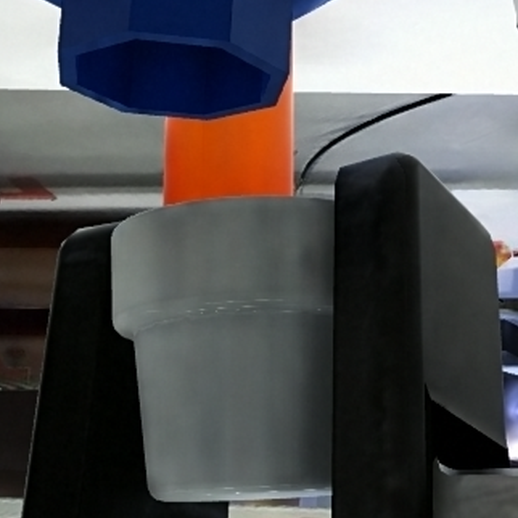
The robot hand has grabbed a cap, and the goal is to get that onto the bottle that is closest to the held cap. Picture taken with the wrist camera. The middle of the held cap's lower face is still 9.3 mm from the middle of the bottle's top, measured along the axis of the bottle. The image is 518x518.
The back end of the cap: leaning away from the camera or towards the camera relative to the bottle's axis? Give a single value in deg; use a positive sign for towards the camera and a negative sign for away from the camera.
-1

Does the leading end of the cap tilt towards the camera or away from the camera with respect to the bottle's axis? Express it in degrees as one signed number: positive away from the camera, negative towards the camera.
-1

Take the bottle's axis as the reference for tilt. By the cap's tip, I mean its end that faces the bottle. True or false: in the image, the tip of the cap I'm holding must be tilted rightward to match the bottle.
True

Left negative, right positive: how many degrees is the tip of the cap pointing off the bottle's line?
-4°

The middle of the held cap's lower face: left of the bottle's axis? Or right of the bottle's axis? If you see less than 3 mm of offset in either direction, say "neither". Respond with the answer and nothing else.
Right

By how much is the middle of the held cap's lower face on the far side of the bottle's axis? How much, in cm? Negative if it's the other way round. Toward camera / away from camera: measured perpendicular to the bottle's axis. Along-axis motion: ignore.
1.1
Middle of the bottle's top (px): [172, 80]
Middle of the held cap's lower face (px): [251, 229]
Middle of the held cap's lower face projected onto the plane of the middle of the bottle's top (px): [256, 131]
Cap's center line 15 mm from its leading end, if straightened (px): [243, 395]
